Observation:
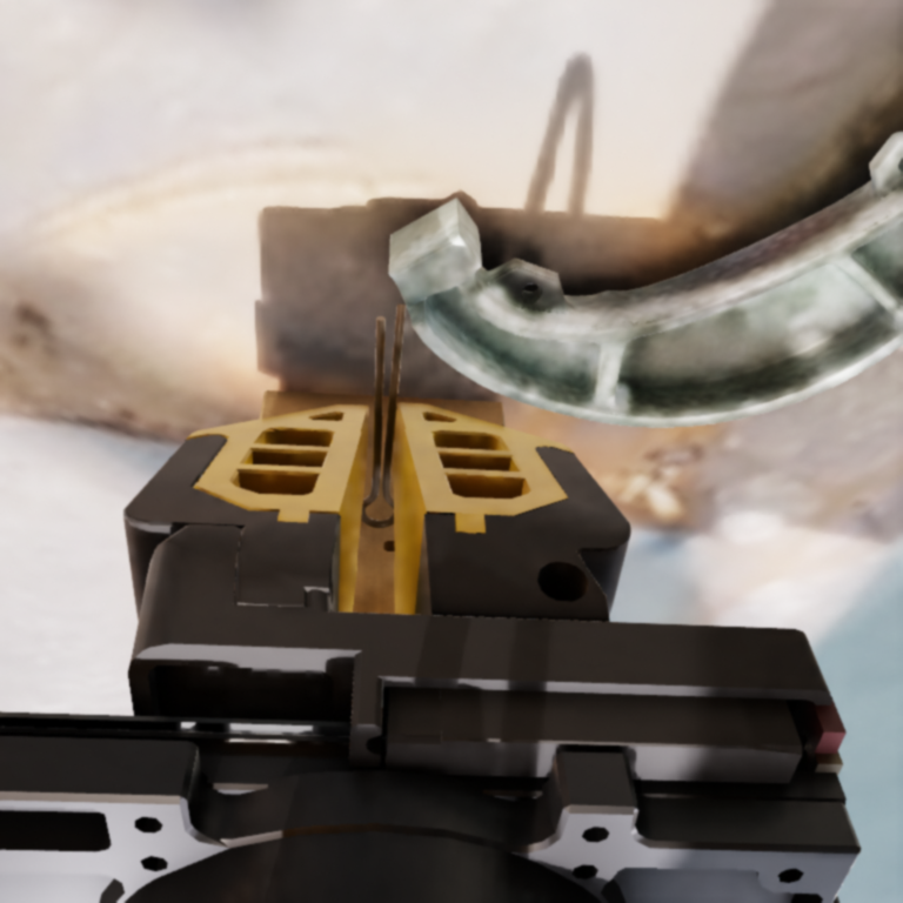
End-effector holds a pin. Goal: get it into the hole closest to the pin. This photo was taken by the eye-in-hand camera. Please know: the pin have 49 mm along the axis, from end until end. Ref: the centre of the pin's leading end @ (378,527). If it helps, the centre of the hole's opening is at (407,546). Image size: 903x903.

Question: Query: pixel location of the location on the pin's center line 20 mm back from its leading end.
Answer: (383,444)
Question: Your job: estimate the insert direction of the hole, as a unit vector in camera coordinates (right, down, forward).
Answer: [-0.08, 0.77, 0.63]
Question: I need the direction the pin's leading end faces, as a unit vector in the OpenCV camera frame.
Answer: [-0.08, 0.79, 0.61]
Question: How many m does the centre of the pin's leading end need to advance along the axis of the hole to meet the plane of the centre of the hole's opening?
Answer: 0.005 m
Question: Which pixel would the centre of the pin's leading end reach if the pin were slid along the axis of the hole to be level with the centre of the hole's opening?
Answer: (377,544)
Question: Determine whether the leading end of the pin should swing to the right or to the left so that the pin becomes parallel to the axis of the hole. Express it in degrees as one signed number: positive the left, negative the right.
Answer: 0
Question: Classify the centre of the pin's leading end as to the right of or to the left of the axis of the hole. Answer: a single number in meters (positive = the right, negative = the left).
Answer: -0.006
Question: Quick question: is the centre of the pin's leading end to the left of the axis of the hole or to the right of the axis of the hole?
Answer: left
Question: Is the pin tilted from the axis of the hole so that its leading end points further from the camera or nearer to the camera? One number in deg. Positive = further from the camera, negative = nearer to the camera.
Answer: -2
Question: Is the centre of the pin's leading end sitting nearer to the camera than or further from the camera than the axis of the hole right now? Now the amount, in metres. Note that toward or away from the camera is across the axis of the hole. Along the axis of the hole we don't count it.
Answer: 0.000 m
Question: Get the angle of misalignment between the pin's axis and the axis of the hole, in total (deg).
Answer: 2
